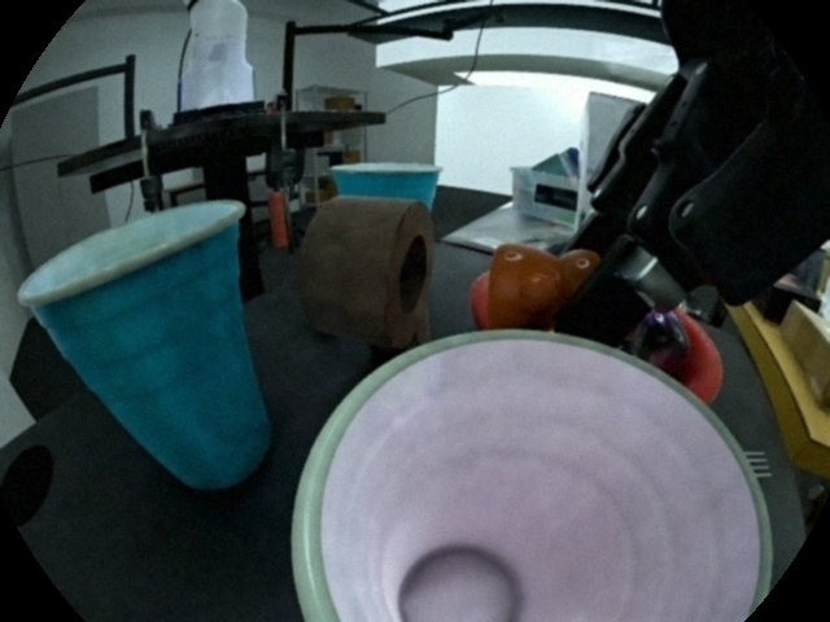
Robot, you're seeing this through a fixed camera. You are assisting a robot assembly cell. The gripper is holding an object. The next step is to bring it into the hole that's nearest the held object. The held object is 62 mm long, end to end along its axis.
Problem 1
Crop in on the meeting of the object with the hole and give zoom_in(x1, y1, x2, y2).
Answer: zoom_in(250, 70, 630, 450)
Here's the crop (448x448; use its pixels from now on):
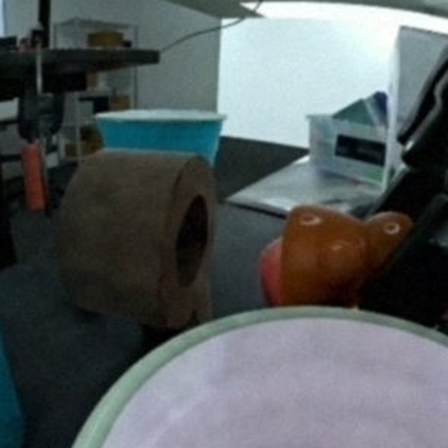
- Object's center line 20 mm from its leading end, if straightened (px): (342, 270)
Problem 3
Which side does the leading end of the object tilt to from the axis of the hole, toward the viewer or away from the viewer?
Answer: Away
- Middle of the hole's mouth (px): (193, 242)
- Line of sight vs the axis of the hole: 74.1°
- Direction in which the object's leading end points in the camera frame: [-0.94, -0.07, 0.33]
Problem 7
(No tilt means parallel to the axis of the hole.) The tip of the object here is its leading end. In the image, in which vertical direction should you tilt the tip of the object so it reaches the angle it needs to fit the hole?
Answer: Up
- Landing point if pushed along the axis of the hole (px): (180, 242)
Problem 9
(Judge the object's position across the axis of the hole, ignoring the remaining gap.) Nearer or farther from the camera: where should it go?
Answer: farther
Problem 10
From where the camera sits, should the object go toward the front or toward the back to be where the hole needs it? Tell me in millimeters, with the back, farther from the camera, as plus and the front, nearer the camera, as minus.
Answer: +16.7 mm
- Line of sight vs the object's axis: 84.3°
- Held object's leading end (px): (282, 259)
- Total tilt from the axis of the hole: 7.3°
